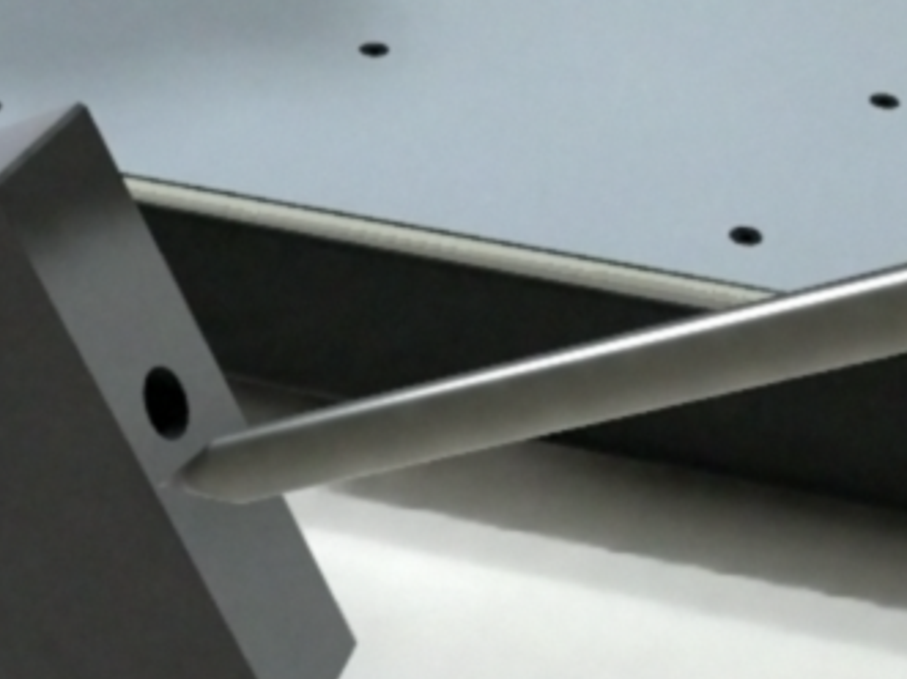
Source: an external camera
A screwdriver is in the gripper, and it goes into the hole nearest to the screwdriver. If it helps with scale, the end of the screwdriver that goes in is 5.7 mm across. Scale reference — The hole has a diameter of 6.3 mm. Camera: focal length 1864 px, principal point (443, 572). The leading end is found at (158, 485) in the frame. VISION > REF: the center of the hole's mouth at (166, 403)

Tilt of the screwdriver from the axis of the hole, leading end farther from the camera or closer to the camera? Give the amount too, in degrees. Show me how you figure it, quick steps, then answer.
If it were straight, the screwdriver would be seen about 56° from end-on
It's seen about 55° from end-on
Its tail end leans 56 - 55 = 1° closer to the camera, so its leading end points farther from the camera
Answer: 1° farther
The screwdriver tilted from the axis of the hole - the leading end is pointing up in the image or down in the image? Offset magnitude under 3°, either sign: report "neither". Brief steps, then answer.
Leading end at (158, 485)
50 mm back along its center line: (763, 343)
If it were straight, that would be at (769, 354)
The difference has a component of 12.8 px up in the image
At about 15.02 px/mm, that's 12.8 / 15.02 = 0.9 mm
Its tail end leans asin(0.9 / 50) = 1° that way, so its leading end points down in the image
Answer: neither
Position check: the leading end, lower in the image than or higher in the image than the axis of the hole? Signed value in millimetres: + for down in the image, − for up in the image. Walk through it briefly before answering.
Leading end at (158, 485), hole at (166, 403)
Gap along the axis ≈ 2.0 mm
Pushed straight in, it lands at (138, 490)
Its miss has a component of 78.3 px down in the image
Scale that way ≈ 12.45 px/mm
Offset = 78.3 / 12.45 = 6.3 mm
Answer: 6.3
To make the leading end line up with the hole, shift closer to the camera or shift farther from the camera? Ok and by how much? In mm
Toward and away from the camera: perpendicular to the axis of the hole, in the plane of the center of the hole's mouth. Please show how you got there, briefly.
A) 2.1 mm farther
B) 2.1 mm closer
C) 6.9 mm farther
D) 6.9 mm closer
Leading end at (158, 485), hole at (166, 403)
Gap along the axis ≈ 2.0 mm
Pushed straight in, it lands at (138, 490)
Its miss has a component of 48.0 px closer to the camera
Scale that way ≈ 6.99 px/mm
Offset = 48.0 / 6.99 = 6.9 mm
Answer: C
